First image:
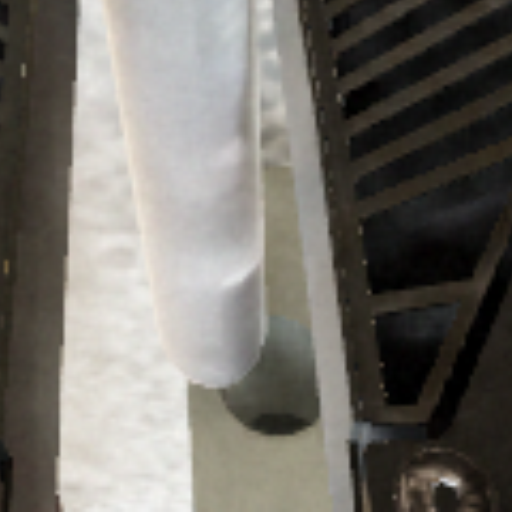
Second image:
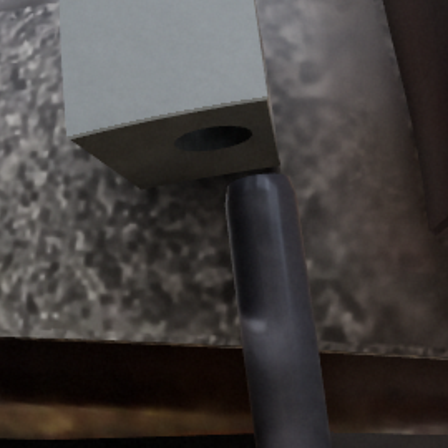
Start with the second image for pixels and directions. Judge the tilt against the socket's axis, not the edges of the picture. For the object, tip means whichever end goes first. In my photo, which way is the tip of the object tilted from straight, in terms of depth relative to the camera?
Away from the camera
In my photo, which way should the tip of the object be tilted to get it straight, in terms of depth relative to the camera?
Toward the camera
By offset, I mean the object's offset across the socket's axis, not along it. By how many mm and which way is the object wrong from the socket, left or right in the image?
8.8 mm right
